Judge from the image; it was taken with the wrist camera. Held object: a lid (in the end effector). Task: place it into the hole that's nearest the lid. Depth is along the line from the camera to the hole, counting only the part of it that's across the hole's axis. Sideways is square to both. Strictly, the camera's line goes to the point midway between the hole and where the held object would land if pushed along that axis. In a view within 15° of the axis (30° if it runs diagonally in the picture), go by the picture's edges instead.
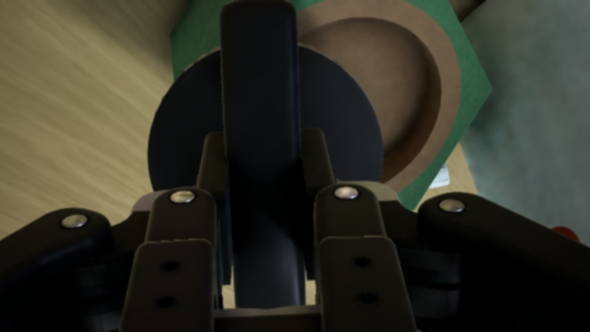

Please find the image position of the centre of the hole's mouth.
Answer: x=347, y=115
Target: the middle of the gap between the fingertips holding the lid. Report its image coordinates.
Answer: x=265, y=167
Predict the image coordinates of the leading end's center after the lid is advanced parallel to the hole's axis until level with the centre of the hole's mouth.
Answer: x=255, y=122
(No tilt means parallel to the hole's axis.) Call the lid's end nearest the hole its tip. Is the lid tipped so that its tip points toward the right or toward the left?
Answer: Its tip points toward the right.
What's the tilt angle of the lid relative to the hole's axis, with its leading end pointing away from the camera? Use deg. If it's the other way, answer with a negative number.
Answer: 21
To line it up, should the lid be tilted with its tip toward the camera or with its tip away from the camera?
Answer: Tilt it 21° with its tip toward the camera.
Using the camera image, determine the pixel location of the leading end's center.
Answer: x=265, y=144
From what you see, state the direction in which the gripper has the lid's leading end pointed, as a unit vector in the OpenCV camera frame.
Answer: [-0.03, -0.28, 0.96]
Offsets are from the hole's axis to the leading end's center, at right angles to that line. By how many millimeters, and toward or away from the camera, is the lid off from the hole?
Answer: 16.5 mm toward the camera.
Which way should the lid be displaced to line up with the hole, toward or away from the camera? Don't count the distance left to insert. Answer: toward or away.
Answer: away
